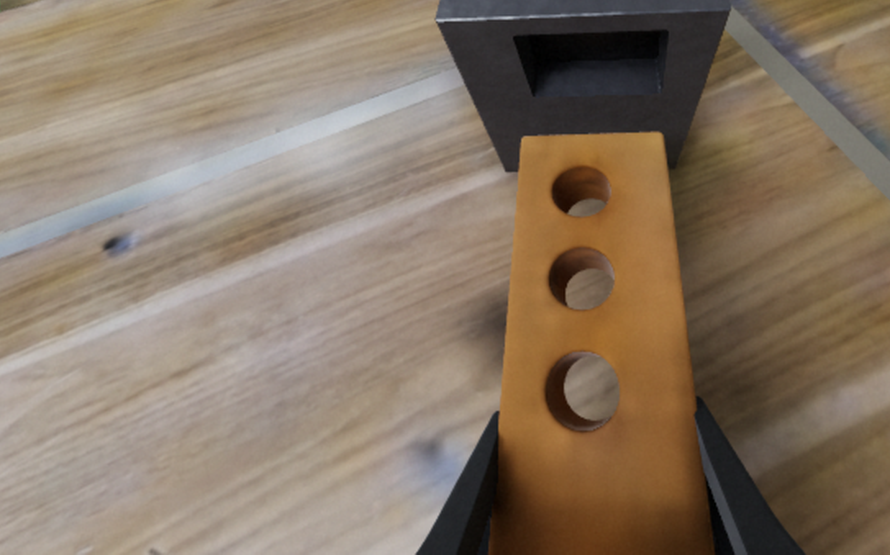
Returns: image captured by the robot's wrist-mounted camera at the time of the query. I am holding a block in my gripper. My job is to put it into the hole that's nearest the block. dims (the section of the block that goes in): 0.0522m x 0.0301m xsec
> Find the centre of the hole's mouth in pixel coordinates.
(593, 67)

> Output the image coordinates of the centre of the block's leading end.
(595, 153)

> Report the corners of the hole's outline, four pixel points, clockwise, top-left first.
(512, 35), (674, 29), (661, 93), (528, 97)

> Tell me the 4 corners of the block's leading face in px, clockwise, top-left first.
(521, 134), (668, 130), (659, 169), (535, 172)

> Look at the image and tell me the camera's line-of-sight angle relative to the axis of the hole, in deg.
48

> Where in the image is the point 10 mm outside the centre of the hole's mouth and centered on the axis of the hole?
(594, 87)

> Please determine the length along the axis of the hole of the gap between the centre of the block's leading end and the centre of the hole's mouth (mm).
31

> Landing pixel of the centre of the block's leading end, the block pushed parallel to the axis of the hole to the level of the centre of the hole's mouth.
(594, 89)

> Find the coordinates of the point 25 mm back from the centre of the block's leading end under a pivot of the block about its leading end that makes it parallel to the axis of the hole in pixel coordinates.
(596, 214)

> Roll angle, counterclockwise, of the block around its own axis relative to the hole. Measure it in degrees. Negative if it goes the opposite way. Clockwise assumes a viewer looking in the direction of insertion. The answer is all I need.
1

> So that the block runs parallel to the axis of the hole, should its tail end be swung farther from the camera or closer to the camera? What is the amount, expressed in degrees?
1 deg closer

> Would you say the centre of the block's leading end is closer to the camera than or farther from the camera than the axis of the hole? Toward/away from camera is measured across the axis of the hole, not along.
Farther

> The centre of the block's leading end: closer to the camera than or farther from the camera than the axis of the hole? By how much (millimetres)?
13 mm farther
